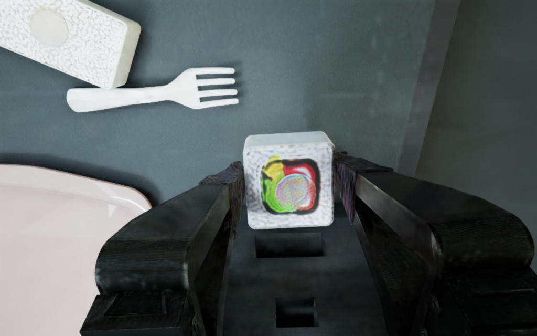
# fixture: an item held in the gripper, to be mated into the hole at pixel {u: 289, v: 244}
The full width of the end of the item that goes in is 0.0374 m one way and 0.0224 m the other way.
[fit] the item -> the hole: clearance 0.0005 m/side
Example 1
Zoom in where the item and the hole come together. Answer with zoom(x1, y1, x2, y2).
zoom(140, 66, 410, 336)
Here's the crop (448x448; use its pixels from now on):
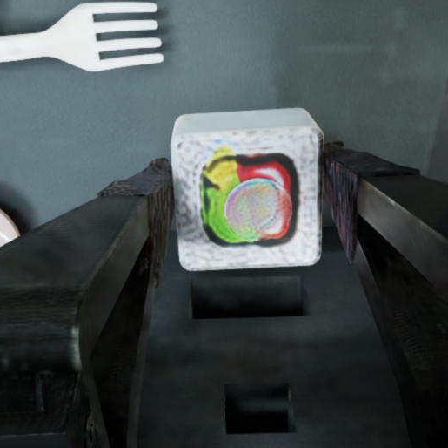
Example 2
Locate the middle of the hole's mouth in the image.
(248, 296)
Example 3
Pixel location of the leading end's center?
(248, 252)
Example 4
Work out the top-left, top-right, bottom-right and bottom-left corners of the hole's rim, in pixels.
(190, 278), (302, 275), (313, 316), (187, 319)
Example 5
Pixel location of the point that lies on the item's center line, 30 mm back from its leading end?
(245, 149)
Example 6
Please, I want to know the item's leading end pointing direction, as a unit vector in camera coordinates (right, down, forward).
[0.04, 0.95, 0.31]
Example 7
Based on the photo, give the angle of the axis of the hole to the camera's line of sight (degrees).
57°
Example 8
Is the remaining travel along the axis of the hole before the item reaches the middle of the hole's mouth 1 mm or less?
No
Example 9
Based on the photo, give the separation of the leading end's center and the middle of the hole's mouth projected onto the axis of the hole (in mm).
26.3 mm
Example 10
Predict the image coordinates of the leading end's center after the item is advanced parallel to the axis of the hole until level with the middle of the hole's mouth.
(249, 331)
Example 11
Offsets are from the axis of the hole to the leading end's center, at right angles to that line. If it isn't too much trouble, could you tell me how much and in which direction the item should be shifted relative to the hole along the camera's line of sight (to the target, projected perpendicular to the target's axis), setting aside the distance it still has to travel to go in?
18.2 mm away from the camera
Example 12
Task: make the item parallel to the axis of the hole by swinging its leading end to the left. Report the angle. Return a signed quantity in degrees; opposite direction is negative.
+1
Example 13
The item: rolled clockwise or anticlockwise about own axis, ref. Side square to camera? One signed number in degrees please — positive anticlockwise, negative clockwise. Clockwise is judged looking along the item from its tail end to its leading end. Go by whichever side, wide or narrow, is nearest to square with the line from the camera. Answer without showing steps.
+3
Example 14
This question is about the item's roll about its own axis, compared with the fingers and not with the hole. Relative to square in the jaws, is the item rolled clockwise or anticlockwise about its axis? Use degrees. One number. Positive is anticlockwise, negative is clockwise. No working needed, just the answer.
+1
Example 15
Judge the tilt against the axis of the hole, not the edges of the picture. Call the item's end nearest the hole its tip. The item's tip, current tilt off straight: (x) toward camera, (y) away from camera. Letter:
x
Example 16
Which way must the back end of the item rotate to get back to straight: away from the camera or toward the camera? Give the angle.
Toward the camera, 3°
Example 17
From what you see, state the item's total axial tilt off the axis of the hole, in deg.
3°
